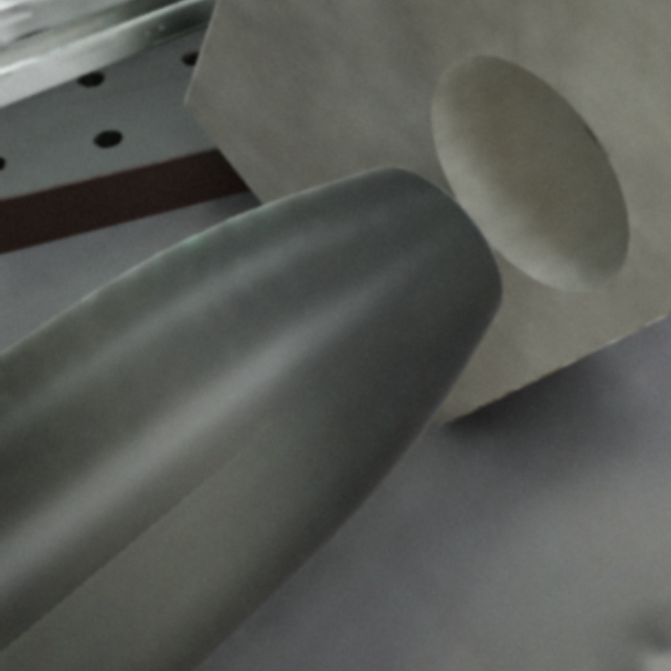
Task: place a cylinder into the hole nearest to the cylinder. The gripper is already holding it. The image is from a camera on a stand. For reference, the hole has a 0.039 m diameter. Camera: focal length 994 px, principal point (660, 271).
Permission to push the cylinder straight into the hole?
Not yet. Swing the cylinder's back end 4° toward the top of the picture and 2° toward the viewer, pivoting on its leading end. Then guide it straight in.
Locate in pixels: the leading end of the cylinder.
(440, 239)
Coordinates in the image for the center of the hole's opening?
(525, 180)
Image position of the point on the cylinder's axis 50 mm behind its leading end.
(112, 503)
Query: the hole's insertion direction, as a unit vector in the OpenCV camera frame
[0.61, -0.53, 0.59]
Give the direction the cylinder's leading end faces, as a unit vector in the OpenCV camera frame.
[0.59, -0.59, 0.55]
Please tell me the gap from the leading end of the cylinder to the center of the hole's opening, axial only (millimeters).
16.6 mm
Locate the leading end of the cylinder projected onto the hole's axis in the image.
(441, 238)
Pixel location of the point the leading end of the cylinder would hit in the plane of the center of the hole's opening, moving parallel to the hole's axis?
(524, 181)
